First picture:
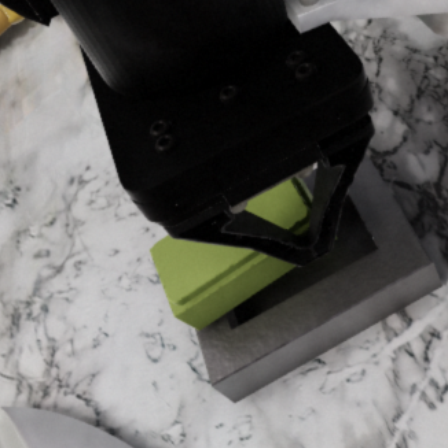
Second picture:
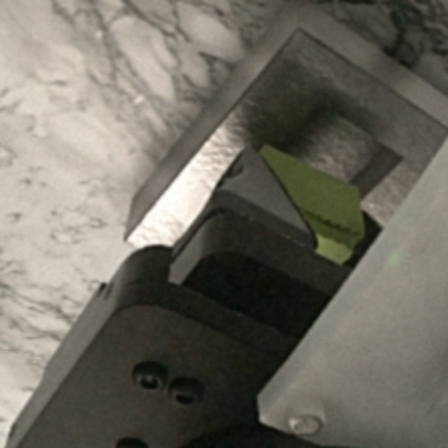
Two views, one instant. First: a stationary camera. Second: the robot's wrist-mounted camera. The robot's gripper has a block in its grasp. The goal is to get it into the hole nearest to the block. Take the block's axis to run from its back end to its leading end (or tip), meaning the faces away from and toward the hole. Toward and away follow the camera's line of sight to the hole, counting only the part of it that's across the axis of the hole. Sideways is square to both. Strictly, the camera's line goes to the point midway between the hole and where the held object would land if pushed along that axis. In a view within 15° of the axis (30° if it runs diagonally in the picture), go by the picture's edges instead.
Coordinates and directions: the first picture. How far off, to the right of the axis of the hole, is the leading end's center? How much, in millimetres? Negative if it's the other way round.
-11.0

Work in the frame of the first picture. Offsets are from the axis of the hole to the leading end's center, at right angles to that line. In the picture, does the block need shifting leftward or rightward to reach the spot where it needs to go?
It needs shifting rightward.

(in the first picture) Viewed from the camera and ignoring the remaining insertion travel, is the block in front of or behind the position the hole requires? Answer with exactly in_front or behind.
behind

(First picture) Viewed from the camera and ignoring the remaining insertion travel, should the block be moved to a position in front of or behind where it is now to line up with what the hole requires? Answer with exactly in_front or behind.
in_front

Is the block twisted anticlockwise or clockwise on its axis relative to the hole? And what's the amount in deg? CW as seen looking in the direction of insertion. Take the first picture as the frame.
Anticlockwise, 3 degrees

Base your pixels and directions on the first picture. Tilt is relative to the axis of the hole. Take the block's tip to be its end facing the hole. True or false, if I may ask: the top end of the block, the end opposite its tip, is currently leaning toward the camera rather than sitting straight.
True

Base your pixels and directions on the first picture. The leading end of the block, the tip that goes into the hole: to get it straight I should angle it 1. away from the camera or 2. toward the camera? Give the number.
2

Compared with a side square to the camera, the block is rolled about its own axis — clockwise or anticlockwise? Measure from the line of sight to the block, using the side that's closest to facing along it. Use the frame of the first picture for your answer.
Clockwise

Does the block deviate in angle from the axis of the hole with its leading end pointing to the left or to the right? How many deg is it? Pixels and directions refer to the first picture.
Right, 5 degrees

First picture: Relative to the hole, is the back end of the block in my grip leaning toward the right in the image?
No
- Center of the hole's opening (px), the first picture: [291, 255]
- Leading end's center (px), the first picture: [253, 252]
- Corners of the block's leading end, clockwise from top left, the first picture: [173, 265], [303, 180], [337, 238], [199, 331]
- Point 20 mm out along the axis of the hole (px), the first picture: [274, 231]
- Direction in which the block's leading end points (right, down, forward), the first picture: [0.28, 0.52, 0.81]
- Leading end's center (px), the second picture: [253, 231]
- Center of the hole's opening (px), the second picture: [294, 202]
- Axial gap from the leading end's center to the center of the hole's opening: 5.9 mm
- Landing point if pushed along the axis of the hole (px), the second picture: [253, 218]
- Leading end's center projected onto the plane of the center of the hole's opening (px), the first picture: [258, 259]

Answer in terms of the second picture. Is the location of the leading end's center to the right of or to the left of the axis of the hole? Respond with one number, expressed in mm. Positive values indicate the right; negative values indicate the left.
-12.4

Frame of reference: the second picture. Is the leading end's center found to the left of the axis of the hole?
Yes
